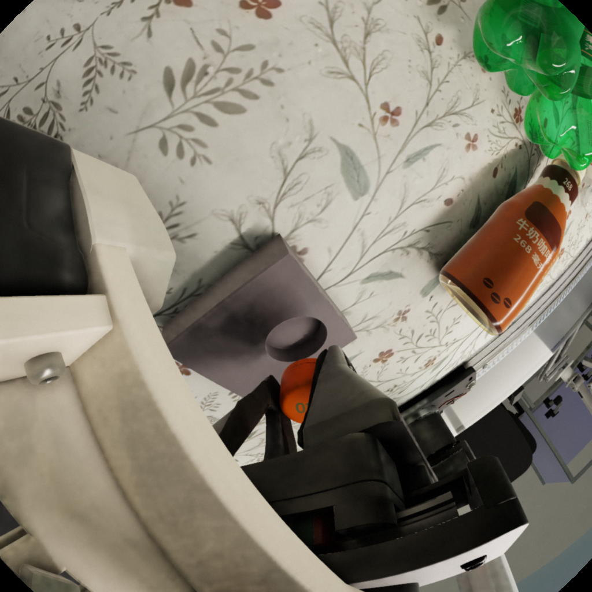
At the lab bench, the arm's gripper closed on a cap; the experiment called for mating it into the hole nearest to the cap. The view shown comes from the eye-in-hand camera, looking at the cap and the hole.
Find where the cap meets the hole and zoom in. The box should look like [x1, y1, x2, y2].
[250, 280, 390, 420]
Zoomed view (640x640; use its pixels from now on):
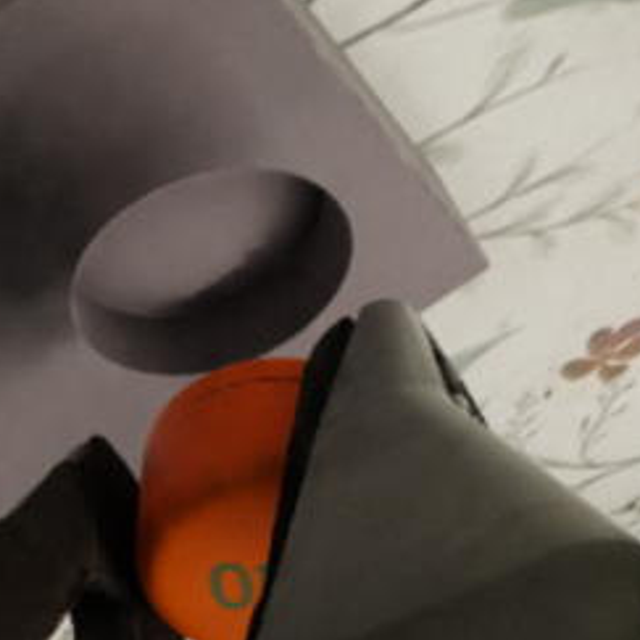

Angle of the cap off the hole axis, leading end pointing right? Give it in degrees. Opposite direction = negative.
12

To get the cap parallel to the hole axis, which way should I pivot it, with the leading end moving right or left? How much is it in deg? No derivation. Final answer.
12 deg left

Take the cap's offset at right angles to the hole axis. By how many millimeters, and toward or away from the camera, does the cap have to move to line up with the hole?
2 mm toward the camera.

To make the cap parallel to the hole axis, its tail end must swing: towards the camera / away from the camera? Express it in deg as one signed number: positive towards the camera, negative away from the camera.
-19

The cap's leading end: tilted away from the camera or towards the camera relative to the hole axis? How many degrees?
19 deg away

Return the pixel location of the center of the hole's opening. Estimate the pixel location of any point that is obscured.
[214, 279]

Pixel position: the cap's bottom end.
[279, 465]

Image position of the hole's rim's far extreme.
[244, 362]

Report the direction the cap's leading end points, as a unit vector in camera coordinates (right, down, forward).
[0.03, -0.39, 0.92]

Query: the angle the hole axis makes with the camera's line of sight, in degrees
49

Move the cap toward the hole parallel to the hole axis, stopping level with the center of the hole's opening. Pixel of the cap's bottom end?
[215, 291]
